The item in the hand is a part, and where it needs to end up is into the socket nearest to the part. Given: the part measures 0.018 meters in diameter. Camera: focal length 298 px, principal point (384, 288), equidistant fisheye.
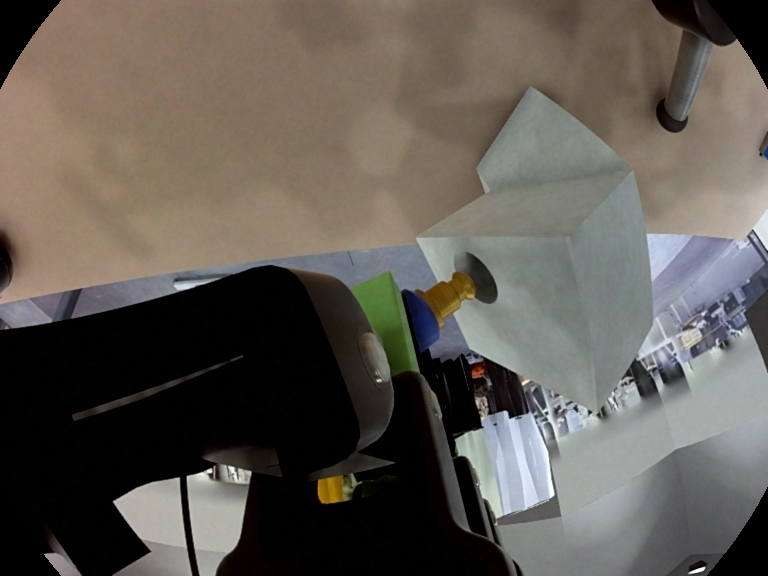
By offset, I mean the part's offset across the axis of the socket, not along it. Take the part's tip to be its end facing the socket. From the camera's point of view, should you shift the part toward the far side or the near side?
The far side
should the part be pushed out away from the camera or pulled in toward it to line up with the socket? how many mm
pushed out away from the camera, 2.1 mm
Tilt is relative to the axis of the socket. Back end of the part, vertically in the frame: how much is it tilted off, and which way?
2.1°, up
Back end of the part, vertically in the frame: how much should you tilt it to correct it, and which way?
2.1°, down
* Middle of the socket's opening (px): (474, 278)
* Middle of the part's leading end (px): (467, 282)
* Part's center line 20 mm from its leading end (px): (415, 318)
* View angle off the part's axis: 63.9°
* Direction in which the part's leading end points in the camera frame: [0.83, -0.52, 0.21]
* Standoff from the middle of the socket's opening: 4.0 mm
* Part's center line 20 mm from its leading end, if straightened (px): (417, 320)
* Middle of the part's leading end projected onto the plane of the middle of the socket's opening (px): (476, 275)
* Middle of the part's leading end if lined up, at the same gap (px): (465, 285)
